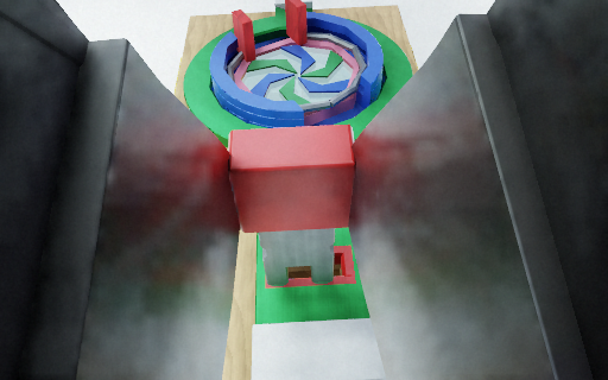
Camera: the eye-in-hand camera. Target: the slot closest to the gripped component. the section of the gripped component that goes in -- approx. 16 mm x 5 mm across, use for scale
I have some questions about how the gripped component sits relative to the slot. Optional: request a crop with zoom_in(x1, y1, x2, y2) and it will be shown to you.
zoom_in(140, 20, 480, 360)
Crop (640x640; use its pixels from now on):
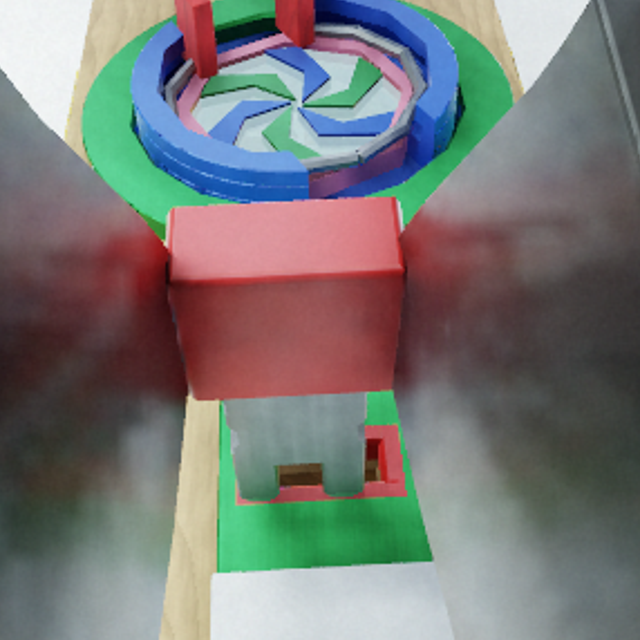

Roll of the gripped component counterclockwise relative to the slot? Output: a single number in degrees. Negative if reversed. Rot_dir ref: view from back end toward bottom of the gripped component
0

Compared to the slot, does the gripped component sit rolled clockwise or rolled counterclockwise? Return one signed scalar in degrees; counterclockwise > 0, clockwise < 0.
0

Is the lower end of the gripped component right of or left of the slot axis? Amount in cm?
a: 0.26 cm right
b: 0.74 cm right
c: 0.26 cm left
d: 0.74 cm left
c

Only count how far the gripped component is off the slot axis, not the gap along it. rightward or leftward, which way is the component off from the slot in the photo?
leftward

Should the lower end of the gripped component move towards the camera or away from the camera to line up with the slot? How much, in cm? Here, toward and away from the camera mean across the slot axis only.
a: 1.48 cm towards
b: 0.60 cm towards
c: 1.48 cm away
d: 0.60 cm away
d

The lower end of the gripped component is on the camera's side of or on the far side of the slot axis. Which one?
Camera's side

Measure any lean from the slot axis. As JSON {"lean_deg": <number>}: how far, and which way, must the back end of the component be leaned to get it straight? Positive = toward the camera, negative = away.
{"lean_deg": -7}

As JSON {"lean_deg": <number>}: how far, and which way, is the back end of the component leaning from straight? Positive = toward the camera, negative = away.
{"lean_deg": 7}

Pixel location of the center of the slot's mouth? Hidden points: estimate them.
(319, 463)

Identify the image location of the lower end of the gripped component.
(301, 491)

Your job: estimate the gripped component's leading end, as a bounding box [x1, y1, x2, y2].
[247, 477, 356, 506]

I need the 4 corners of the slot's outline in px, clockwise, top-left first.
(255, 447), (380, 440), (384, 479), (256, 487)

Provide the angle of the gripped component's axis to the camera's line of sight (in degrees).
26 degrees

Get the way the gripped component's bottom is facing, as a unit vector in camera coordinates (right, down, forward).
[0.02, 0.58, 0.81]

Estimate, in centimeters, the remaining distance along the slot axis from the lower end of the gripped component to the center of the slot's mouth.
0.25 cm

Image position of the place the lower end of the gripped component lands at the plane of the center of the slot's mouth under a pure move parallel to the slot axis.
(302, 502)

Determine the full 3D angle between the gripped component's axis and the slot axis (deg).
7 degrees
